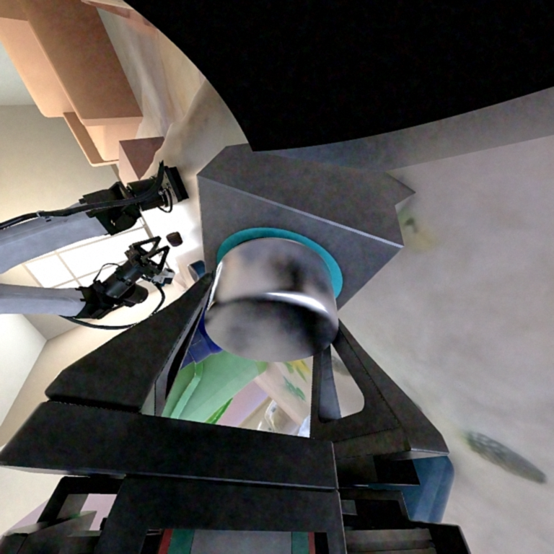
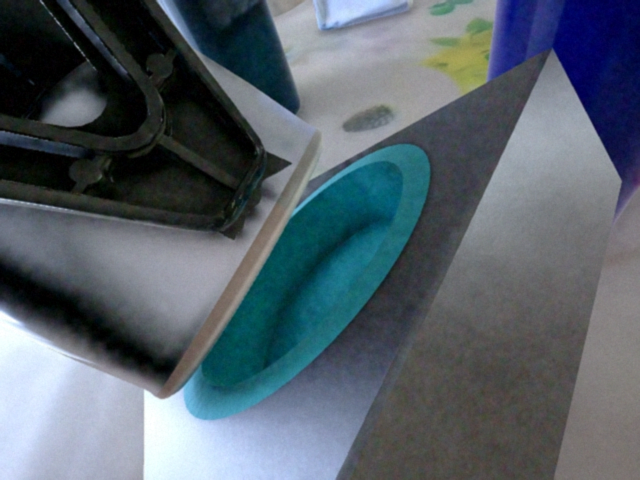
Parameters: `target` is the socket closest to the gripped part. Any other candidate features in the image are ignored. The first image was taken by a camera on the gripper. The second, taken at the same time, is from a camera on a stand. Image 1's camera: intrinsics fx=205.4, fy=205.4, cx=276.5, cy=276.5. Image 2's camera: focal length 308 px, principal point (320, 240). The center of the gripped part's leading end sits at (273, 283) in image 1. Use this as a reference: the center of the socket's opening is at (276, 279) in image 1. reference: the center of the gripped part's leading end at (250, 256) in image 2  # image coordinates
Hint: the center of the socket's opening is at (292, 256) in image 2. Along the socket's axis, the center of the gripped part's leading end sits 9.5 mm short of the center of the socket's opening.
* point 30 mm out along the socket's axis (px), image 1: (265, 317)
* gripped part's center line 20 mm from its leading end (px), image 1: (272, 309)
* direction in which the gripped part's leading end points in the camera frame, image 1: [0.03, -0.70, 0.71]
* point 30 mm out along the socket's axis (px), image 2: (205, 180)
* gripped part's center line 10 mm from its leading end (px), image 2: (215, 236)
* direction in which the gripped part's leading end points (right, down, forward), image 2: [0.83, 0.50, 0.23]
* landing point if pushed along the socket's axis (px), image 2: (278, 279)
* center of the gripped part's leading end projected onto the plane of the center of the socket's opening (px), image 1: (277, 272)

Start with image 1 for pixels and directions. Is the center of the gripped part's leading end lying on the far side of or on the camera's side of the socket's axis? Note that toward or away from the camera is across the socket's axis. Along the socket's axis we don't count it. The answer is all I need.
camera's side

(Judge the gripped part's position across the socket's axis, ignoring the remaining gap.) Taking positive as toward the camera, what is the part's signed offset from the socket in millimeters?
+8 mm

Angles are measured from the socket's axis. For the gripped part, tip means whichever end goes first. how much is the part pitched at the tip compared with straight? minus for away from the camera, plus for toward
-8°

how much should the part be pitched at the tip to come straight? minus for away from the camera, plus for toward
+8°

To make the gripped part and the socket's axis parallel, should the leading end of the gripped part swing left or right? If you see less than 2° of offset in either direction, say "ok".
right

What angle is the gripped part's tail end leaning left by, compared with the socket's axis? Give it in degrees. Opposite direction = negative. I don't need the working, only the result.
-10
